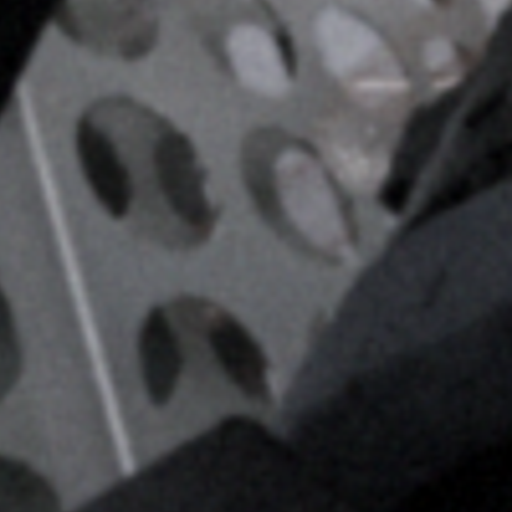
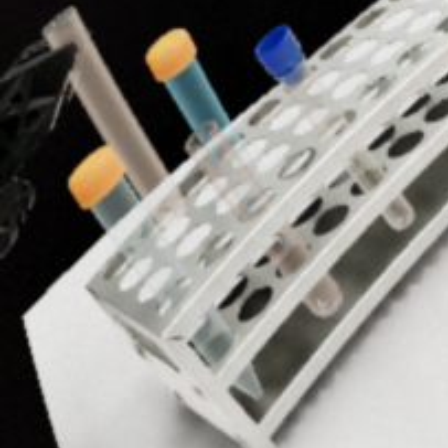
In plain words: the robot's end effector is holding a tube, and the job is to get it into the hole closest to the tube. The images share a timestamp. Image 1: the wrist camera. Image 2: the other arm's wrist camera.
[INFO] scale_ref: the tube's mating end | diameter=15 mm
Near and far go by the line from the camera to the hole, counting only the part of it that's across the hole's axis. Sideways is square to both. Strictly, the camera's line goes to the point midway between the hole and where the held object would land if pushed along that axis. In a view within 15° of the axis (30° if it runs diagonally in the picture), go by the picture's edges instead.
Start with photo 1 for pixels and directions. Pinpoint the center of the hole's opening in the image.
(302,196)
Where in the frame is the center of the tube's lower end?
(335,166)
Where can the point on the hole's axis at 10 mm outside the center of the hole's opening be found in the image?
(366,147)
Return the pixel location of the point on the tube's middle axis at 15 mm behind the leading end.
(428,90)
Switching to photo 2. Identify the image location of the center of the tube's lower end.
(178,222)
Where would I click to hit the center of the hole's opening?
(173,230)
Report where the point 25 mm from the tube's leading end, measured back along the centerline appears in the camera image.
(147,175)
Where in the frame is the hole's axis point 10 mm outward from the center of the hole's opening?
(160,213)
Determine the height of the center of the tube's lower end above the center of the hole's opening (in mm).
2.4
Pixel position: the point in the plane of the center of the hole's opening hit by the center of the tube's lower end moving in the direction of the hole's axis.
(181,227)
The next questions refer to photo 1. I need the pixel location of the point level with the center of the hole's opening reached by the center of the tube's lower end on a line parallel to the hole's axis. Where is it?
(320,177)
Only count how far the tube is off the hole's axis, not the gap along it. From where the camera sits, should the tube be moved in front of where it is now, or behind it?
in front
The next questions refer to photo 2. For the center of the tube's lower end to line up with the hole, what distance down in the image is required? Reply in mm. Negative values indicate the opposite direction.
3.8
